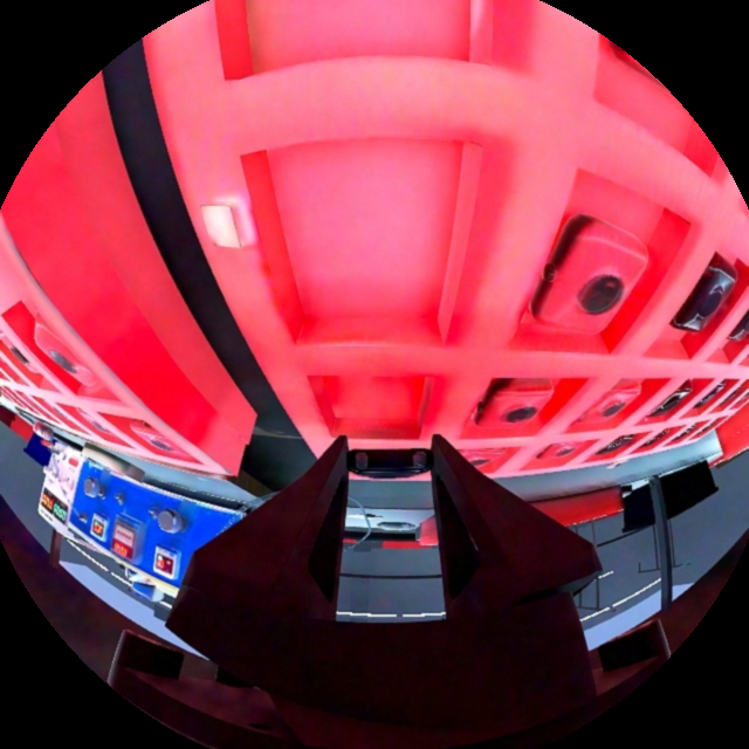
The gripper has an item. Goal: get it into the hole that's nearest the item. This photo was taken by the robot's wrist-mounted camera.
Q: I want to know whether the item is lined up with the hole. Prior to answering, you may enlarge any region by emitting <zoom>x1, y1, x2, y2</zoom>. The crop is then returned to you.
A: <zoom>270, 220, 580, 530</zoom>
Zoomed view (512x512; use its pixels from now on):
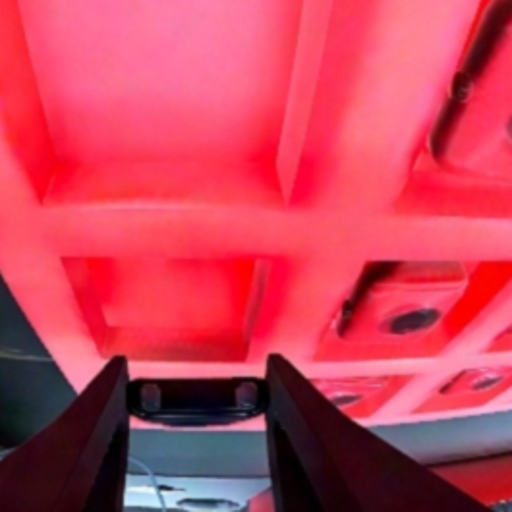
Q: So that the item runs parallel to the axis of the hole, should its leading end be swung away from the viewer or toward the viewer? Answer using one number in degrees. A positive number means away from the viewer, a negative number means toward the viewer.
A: 13
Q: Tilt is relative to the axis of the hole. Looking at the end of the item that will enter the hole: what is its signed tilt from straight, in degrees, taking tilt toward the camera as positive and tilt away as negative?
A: 13°
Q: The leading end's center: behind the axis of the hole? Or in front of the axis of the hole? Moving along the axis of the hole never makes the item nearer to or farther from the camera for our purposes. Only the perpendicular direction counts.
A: behind
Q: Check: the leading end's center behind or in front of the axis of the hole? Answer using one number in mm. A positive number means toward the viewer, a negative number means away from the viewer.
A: -4
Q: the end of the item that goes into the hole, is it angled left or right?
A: left
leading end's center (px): (196, 387)
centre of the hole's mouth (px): (169, 320)
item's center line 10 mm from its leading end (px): (196, 424)
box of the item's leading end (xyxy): [121, 374, 274, 394]
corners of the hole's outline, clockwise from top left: (57, 254), (274, 257), (246, 363), (100, 359)
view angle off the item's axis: 84°
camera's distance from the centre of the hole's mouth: 12.8 cm
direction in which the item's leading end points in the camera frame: [0.00, -0.92, 0.38]
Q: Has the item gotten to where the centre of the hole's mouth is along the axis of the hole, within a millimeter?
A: no
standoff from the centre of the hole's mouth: 18 mm
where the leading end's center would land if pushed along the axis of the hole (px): (197, 327)
